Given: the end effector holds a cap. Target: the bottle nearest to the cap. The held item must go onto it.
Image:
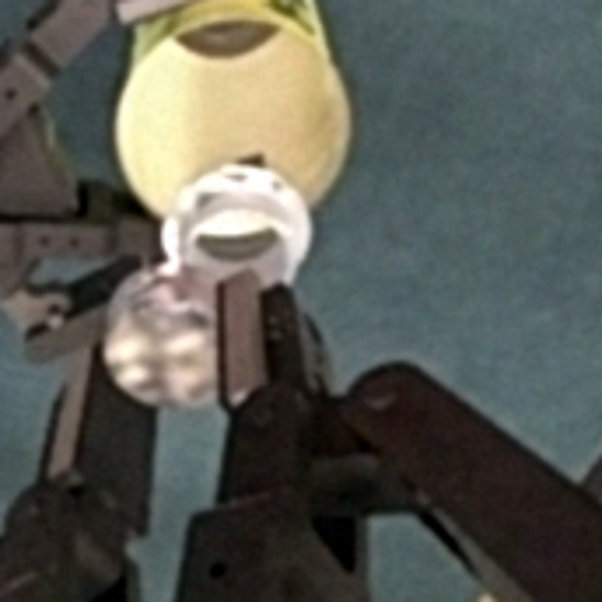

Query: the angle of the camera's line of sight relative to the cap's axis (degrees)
36
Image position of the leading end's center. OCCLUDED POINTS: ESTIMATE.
(177, 320)
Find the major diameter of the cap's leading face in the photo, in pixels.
137
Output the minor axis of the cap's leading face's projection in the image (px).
110
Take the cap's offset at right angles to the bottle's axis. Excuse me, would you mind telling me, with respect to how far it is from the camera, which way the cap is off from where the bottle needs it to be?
Too far from the camera
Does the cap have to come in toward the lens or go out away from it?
in
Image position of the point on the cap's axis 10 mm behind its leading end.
(174, 351)
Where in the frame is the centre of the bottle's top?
(238, 262)
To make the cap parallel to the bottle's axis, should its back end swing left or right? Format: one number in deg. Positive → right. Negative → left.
2
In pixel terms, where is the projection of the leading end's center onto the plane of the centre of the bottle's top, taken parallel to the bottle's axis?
(178, 282)
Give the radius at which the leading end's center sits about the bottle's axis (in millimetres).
14
